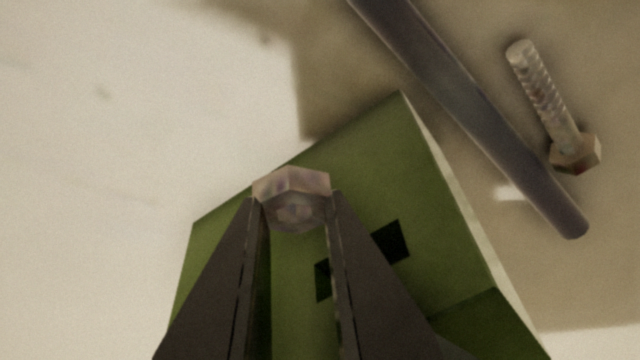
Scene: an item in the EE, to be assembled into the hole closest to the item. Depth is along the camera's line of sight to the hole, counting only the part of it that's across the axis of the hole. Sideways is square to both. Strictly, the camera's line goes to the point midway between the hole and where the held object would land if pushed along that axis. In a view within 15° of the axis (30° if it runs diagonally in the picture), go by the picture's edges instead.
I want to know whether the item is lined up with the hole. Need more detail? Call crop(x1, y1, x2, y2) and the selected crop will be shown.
crop(210, 90, 440, 320)
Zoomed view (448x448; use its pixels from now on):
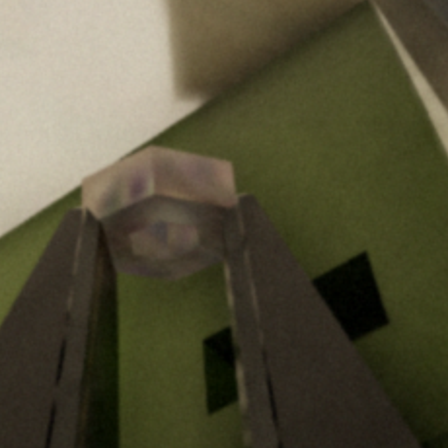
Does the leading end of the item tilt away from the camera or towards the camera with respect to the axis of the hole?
away
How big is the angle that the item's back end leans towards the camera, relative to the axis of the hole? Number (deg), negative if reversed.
14.5
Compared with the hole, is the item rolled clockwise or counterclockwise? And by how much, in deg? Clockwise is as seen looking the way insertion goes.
clockwise, 9.7°
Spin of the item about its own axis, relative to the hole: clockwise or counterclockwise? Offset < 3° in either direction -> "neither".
clockwise
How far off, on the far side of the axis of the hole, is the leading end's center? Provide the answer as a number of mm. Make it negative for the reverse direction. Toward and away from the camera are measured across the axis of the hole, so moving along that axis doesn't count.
2.8
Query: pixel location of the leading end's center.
(204, 244)
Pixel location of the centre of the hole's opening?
(287, 332)
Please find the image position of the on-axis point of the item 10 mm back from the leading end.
(123, 190)
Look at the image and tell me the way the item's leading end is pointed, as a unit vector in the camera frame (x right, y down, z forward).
[0.56, 0.43, 0.71]
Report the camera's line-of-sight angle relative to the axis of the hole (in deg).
48.5°
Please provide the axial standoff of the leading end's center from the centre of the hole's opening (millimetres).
9.7 mm
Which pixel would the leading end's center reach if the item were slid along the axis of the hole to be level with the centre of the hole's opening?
(273, 313)
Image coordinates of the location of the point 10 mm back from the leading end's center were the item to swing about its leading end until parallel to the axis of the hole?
(122, 161)
